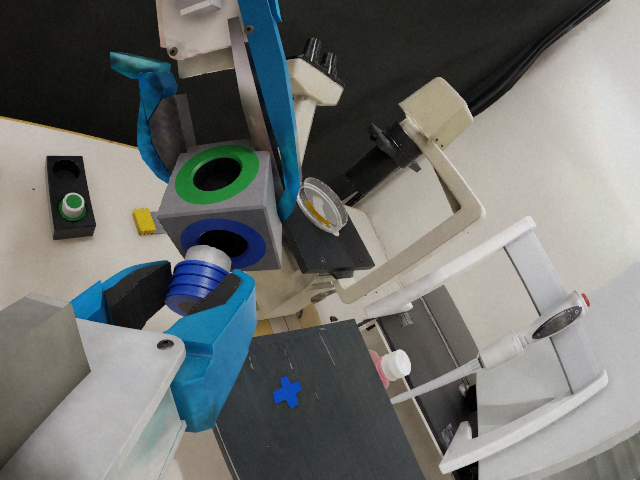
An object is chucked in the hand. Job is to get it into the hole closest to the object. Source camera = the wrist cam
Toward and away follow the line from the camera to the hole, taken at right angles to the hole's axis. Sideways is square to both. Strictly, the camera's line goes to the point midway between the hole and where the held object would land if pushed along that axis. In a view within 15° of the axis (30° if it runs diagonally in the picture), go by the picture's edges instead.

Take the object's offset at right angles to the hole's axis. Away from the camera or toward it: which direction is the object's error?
Away from the camera.
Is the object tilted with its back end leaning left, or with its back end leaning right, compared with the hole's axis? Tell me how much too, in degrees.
5° left
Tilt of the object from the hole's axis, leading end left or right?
right
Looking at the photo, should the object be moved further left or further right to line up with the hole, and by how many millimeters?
Further right, 8 mm
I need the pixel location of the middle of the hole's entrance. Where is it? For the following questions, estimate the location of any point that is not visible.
[222, 246]
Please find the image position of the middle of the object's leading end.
[209, 257]
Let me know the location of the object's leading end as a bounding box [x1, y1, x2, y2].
[187, 244, 231, 270]
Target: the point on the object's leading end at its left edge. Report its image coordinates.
[186, 252]
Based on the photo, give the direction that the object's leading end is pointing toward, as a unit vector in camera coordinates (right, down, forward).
[0.02, -0.80, 0.60]
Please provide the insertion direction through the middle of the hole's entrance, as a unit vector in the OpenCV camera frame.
[-0.07, -0.81, 0.58]
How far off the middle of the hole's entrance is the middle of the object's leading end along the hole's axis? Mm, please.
3 mm
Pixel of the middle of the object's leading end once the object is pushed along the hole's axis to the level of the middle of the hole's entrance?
[209, 253]
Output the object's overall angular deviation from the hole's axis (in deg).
5
